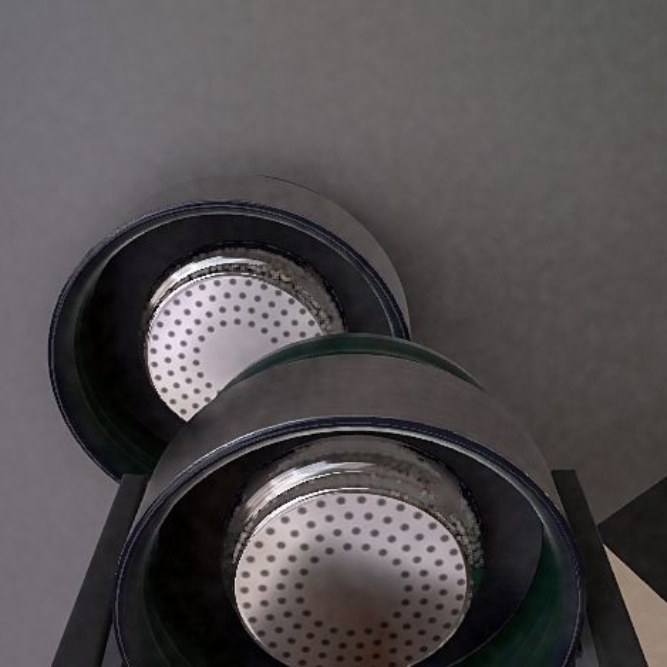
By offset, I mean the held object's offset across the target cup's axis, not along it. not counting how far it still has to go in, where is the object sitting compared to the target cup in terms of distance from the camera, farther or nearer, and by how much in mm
farther, 12 mm
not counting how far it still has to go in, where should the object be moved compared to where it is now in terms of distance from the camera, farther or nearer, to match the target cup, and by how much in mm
nearer, 12 mm
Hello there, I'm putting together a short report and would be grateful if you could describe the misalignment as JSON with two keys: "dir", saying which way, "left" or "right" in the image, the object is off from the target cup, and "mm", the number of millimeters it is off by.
{"dir": "right", "mm": 25}
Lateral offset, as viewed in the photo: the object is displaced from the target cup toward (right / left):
Right
